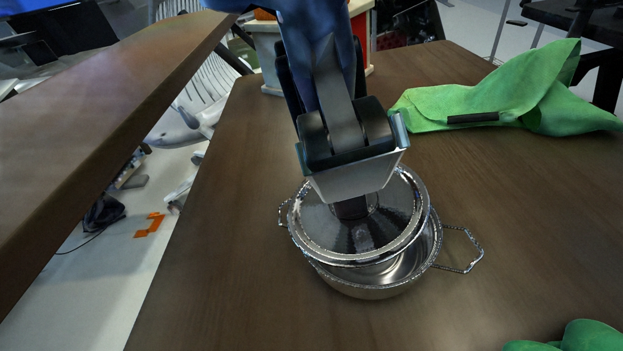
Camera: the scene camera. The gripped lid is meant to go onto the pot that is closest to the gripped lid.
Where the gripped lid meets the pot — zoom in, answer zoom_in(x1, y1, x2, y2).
zoom_in(210, 41, 520, 351)
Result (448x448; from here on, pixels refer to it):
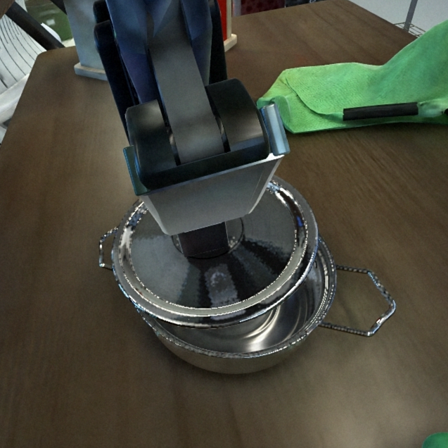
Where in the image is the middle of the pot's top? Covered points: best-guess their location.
(225,259)
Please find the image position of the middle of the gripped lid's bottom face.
(207,234)
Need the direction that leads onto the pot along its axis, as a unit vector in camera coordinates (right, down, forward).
[0.15, 0.75, 0.65]
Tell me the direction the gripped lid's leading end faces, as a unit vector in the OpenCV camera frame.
[0.28, 0.71, 0.65]
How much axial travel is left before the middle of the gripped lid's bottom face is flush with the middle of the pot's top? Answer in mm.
11.2 mm
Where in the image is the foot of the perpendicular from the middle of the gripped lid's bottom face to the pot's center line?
(224,244)
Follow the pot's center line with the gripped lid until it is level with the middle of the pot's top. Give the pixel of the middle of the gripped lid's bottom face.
(209,249)
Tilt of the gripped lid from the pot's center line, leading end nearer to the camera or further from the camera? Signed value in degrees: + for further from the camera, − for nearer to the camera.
2
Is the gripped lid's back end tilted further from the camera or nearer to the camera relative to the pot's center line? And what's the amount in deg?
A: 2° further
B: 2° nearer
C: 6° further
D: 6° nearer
B
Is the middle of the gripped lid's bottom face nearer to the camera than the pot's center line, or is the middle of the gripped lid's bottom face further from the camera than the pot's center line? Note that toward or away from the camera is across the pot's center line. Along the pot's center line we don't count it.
Further
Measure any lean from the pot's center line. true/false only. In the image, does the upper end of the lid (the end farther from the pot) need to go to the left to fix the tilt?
false
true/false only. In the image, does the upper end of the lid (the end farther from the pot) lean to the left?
true
